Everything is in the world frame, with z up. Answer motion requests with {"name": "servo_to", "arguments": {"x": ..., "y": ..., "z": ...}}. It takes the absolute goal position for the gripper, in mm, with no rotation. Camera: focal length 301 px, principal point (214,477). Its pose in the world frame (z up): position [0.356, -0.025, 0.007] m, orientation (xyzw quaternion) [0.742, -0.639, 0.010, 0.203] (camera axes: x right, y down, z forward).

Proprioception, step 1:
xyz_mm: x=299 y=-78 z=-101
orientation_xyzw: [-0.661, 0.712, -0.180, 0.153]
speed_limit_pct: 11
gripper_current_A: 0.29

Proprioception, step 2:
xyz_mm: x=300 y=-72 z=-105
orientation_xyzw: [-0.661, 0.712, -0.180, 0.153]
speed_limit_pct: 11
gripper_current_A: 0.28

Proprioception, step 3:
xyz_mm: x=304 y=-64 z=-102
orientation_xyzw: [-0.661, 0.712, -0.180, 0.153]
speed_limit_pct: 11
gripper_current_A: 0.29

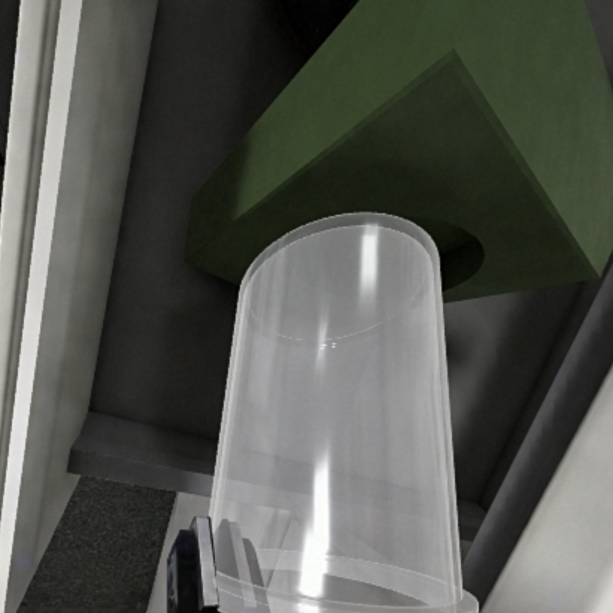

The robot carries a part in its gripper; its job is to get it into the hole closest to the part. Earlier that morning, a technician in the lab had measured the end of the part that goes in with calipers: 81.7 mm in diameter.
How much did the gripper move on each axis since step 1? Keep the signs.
x=5 y=14 z=-1
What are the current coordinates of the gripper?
x=304 y=-64 z=-102
